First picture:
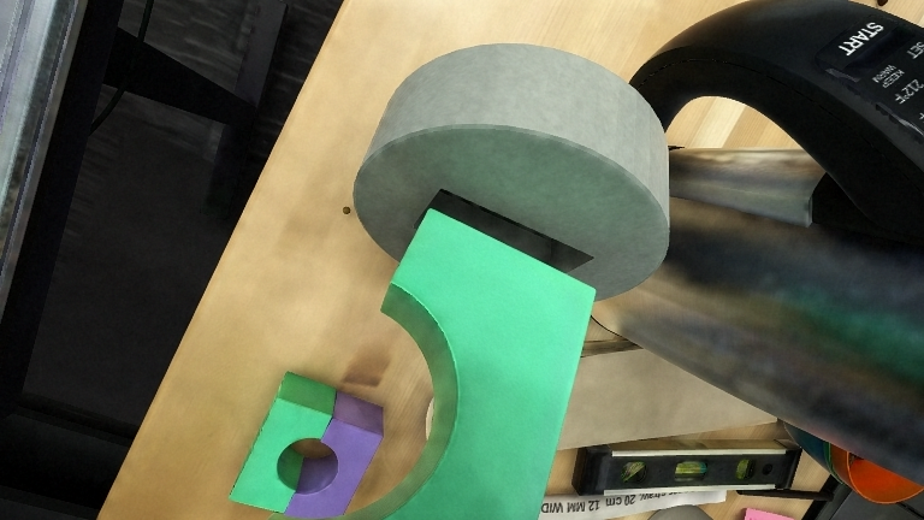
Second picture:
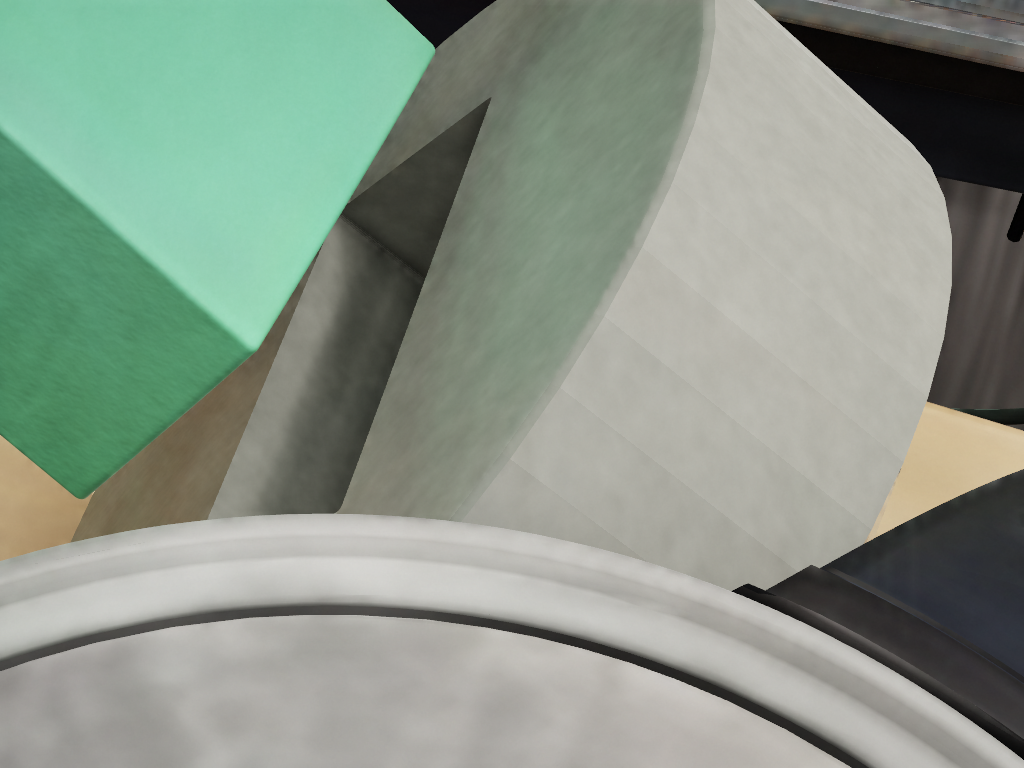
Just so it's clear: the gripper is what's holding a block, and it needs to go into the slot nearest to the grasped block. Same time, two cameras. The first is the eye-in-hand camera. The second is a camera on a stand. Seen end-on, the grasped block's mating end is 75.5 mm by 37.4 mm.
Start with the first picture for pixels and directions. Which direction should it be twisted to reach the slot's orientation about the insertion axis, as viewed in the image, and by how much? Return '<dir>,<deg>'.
clockwise,8
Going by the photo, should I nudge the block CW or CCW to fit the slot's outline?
Nudge it 8° CW.
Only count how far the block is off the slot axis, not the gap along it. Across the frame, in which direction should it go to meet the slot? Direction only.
left
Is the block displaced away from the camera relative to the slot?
No
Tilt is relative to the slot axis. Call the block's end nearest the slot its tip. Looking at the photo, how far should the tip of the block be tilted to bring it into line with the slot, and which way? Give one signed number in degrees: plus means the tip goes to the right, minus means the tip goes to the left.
-9°
